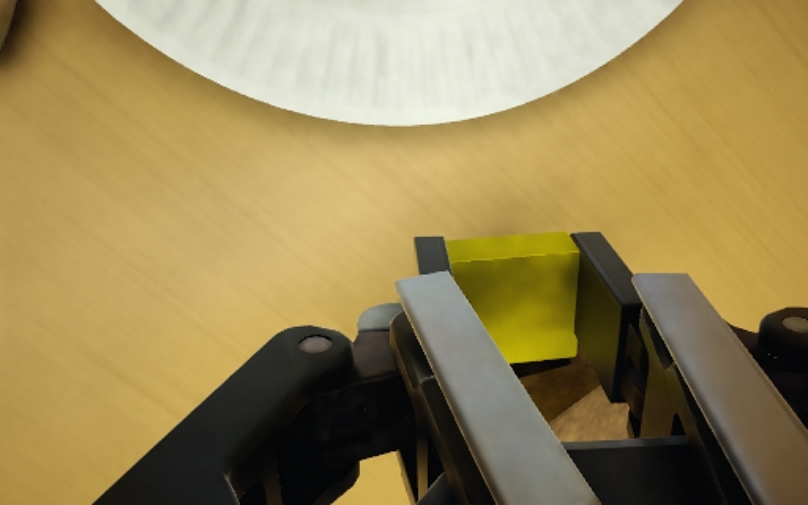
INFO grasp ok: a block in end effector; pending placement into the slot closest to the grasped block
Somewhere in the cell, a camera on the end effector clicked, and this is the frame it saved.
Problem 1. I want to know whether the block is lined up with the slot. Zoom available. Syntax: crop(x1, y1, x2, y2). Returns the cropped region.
crop(330, 160, 660, 490)
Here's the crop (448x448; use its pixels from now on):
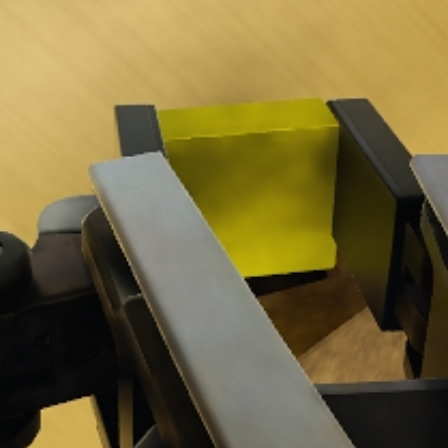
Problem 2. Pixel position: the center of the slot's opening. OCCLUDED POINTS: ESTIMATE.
(243, 278)
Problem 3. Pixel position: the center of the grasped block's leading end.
(235, 260)
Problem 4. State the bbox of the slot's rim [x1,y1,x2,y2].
[150, 238, 343, 322]
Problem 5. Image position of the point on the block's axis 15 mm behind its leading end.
(238, 183)
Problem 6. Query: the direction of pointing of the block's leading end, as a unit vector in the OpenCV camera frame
[0.02, 0.91, 0.40]
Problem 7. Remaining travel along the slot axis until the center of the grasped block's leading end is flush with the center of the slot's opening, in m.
0.009 m
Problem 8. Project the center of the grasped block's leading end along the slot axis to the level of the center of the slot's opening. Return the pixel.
(244, 303)
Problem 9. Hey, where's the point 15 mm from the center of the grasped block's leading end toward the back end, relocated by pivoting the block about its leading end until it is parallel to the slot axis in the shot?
(219, 184)
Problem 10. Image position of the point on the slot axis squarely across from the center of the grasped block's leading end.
(234, 236)
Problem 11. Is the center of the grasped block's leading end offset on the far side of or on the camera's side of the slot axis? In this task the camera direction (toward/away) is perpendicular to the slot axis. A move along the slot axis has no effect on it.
Camera's side
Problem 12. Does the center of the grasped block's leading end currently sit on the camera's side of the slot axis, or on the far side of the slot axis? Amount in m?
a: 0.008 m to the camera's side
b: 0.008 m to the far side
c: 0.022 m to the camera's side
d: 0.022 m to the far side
a
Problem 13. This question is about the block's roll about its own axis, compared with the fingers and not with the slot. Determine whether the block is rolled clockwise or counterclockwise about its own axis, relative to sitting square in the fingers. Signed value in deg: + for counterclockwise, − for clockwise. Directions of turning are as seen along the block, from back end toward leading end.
6
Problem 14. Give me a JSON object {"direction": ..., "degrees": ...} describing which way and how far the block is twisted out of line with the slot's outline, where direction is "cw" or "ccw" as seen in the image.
{"direction": "ccw", "degrees": 3}
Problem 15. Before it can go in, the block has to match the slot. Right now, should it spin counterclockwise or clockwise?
clockwise
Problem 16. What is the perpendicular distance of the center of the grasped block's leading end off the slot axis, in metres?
0.008
